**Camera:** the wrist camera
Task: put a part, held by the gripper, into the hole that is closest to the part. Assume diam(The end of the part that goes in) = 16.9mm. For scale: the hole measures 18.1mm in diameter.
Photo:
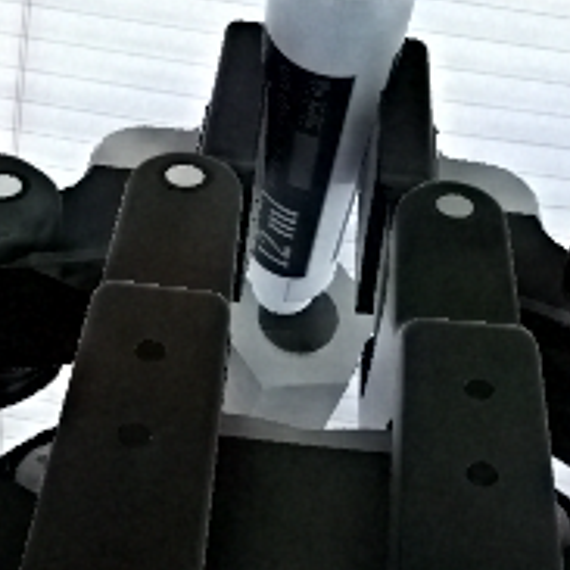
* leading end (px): (284, 284)
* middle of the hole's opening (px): (298, 316)
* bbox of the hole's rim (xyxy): [257, 280, 338, 353]
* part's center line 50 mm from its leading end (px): (308, 162)
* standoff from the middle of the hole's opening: 34.0 mm
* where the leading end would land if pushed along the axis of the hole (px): (260, 354)
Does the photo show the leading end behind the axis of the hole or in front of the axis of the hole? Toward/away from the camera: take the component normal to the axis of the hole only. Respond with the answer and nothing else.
in front
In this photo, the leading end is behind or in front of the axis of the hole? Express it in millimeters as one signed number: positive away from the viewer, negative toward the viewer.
-11.9
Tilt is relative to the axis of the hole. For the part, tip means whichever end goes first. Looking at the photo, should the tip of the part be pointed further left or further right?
It should be pointed further left.
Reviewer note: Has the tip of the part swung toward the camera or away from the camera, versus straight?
The tip has swung 6° away from the camera.
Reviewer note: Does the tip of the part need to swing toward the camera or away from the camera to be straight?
The tip needs to swing 6° toward the camera.
